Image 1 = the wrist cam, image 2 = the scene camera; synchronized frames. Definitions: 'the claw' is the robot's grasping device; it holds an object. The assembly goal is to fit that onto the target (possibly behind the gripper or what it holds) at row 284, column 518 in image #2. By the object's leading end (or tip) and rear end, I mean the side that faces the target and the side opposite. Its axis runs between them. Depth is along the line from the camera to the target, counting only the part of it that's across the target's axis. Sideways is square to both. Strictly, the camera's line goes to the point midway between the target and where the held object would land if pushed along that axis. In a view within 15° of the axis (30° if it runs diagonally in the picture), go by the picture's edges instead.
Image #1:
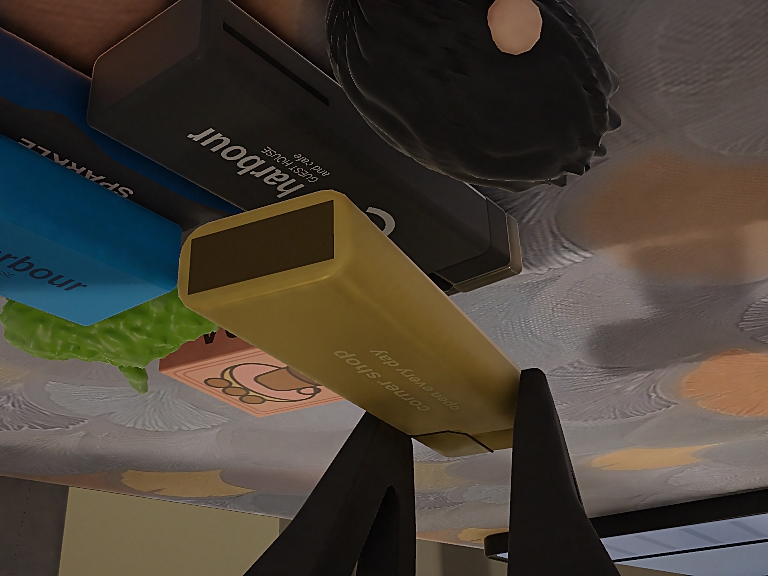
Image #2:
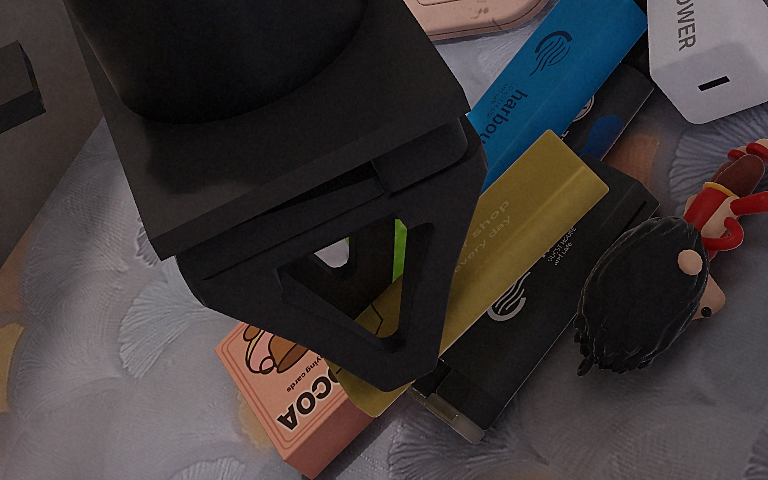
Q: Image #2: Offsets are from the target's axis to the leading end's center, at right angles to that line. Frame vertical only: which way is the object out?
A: Toward the bottom

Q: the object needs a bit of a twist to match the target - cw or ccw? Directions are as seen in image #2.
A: ccw

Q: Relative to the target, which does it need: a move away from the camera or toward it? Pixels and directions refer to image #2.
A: away

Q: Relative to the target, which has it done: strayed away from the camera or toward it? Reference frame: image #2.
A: toward
